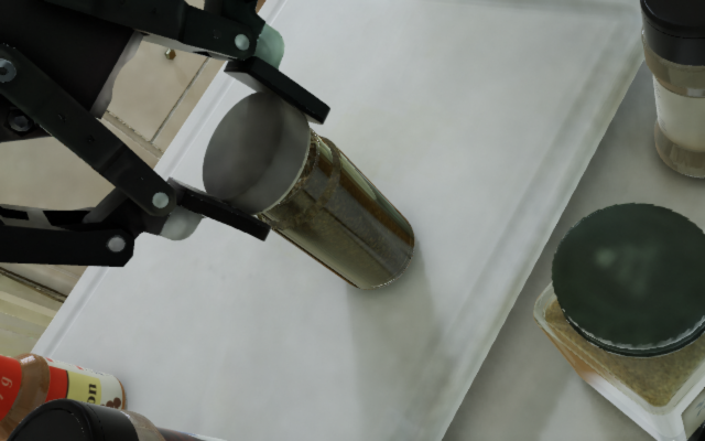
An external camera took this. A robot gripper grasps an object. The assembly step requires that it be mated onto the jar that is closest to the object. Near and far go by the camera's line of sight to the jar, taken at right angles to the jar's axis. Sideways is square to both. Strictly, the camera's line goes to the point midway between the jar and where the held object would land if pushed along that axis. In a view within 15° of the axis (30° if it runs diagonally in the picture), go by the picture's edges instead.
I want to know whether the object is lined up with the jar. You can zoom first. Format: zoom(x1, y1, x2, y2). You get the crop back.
zoom(190, 60, 370, 240)
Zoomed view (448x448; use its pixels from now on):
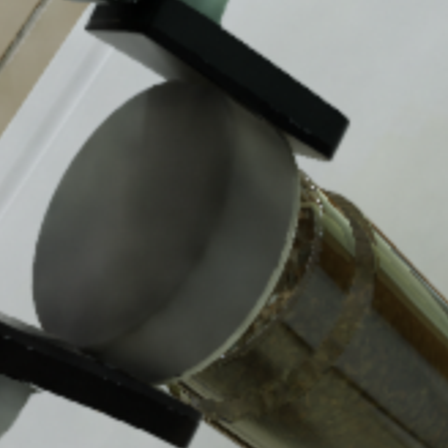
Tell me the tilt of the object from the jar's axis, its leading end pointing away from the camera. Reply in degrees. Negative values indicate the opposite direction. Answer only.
-5
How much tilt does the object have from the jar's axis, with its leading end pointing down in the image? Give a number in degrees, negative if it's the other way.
-9
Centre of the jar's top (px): [217, 262]
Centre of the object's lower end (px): [193, 249]
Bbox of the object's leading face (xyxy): [95, 117, 301, 387]
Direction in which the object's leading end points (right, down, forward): [0.62, 0.34, 0.70]
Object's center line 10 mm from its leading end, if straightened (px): [152, 215]
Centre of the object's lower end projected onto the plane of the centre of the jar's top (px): [214, 267]
